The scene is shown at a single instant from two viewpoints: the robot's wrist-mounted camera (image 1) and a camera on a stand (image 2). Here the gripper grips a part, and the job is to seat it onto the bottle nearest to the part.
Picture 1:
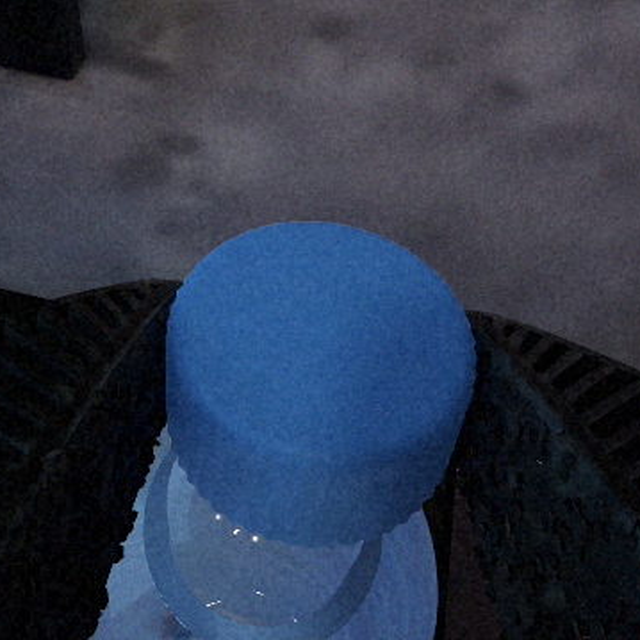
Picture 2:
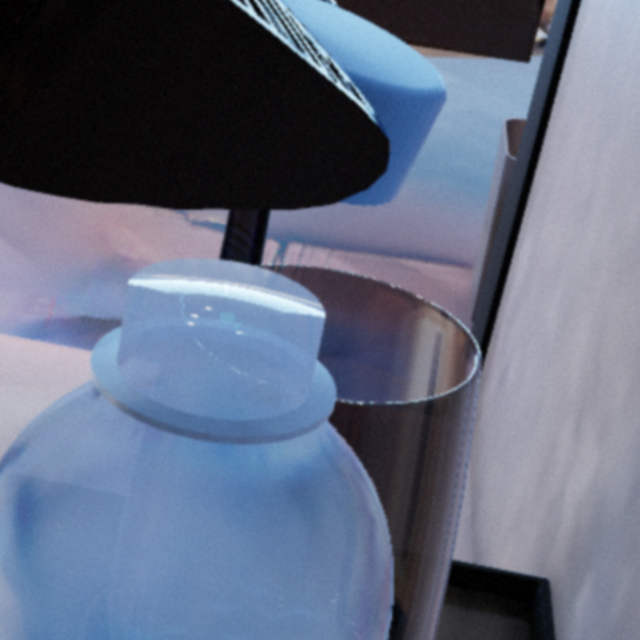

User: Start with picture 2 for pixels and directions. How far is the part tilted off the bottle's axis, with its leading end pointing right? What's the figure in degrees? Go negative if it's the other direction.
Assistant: -14
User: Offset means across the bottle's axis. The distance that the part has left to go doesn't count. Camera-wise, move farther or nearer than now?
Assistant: Farther
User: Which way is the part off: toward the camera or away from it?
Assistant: Toward the camera, 2.4 mm.
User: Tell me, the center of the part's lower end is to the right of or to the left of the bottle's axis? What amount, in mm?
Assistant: Right, 3.1 mm
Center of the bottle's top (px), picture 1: (268, 496)
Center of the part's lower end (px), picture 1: (309, 408)
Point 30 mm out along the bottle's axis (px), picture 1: (287, 405)
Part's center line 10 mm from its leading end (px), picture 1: (319, 348)
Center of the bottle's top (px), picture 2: (226, 300)
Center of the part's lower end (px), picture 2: (280, 141)
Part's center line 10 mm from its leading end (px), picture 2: (315, 63)
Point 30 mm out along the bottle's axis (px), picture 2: (266, 70)
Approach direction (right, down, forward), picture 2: [-0.11, 0.86, 0.50]
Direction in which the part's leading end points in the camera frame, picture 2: [-0.35, 0.81, 0.48]
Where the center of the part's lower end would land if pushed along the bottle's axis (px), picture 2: (249, 312)
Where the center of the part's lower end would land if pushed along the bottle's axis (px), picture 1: (291, 475)
